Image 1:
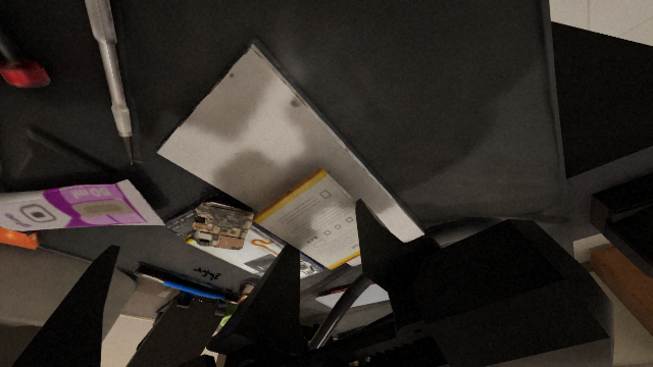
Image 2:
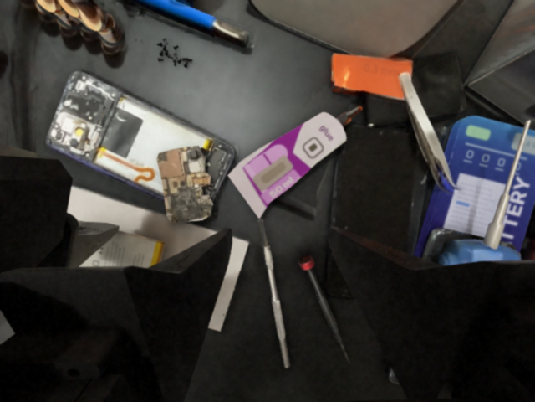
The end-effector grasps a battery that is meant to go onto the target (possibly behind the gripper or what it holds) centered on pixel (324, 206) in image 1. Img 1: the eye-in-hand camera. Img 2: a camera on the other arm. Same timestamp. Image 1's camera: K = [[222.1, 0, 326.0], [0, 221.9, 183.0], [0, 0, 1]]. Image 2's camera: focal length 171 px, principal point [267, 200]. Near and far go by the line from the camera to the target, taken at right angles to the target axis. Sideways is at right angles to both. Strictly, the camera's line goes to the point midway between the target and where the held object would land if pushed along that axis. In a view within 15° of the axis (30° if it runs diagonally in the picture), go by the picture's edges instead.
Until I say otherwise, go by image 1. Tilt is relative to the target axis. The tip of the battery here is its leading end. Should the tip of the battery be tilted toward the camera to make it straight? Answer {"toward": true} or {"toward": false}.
{"toward": true}
